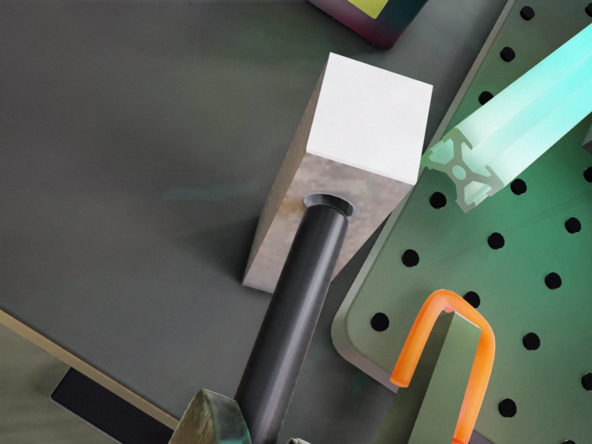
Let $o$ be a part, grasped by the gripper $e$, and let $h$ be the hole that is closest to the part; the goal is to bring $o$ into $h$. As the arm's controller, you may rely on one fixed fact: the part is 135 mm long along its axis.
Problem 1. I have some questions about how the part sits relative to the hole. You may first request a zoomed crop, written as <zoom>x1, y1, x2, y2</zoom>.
<zoom>250, 130, 470, 350</zoom>
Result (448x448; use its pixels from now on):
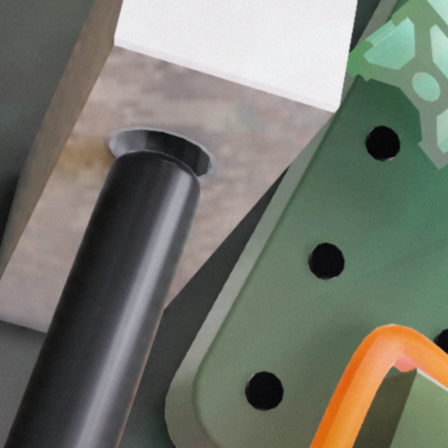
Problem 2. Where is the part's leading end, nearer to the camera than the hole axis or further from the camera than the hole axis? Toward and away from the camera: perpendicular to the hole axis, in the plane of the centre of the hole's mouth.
Further
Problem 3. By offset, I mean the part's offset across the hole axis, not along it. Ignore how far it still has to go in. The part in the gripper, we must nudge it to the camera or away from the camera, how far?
To the camera, 2.2 mm.
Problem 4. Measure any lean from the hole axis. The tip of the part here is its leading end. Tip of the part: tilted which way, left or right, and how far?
6° to the right
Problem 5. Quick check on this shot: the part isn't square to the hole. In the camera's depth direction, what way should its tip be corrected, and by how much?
Toward the camera, 6°
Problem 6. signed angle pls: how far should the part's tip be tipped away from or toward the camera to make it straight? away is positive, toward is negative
-6°
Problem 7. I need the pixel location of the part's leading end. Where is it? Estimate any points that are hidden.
[159, 170]
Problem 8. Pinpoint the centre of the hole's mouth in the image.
[160, 155]
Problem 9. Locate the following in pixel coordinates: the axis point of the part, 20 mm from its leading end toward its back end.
[106, 320]
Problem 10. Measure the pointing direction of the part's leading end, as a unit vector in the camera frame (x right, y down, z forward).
[0.31, -0.81, 0.50]
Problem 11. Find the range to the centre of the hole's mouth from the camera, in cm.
16.4 cm
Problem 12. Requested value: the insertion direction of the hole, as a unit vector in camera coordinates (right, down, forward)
[0.22, -0.88, 0.41]
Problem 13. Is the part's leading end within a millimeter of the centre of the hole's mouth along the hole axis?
Yes
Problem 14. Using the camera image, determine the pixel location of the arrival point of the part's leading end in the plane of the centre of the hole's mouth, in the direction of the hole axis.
[161, 163]
